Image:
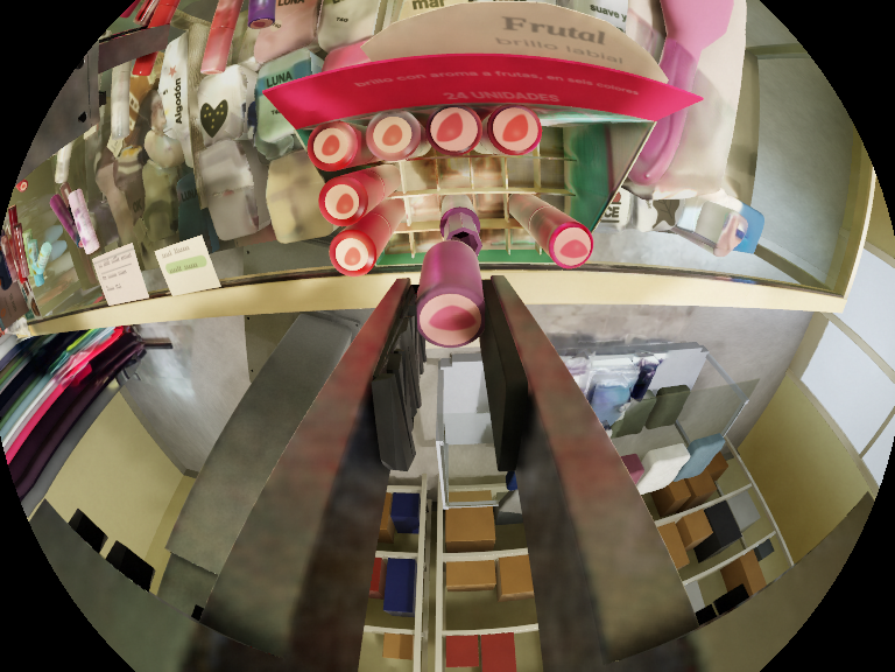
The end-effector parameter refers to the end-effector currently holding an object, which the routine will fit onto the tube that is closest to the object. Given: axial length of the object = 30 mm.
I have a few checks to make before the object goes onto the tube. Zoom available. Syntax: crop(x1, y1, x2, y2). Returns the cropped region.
crop(370, 180, 510, 320)
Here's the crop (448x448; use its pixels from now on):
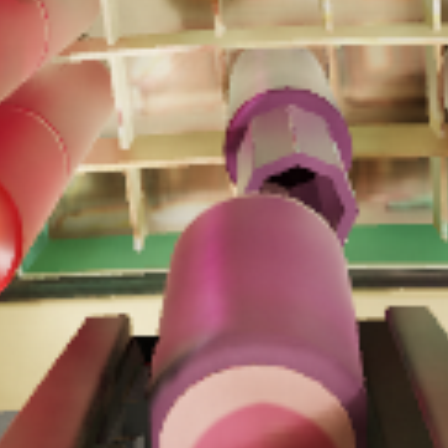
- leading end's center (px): [258, 274]
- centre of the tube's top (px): [298, 210]
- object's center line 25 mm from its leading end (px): [257, 412]
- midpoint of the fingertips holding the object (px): [260, 423]
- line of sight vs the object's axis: 24°
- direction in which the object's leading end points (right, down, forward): [0.01, -0.60, 0.80]
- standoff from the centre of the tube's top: 11.8 mm
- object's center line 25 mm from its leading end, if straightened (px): [261, 393]
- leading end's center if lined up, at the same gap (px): [303, 246]
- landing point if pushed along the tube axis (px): [256, 236]
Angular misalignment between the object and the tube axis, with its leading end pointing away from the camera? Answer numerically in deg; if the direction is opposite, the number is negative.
-4
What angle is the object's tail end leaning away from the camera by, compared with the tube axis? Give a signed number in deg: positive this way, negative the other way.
4
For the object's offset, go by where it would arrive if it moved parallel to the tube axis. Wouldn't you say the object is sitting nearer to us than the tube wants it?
No
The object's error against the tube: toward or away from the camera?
Away
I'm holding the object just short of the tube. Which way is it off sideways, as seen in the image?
Left.
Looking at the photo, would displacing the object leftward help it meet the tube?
No
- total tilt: 4°
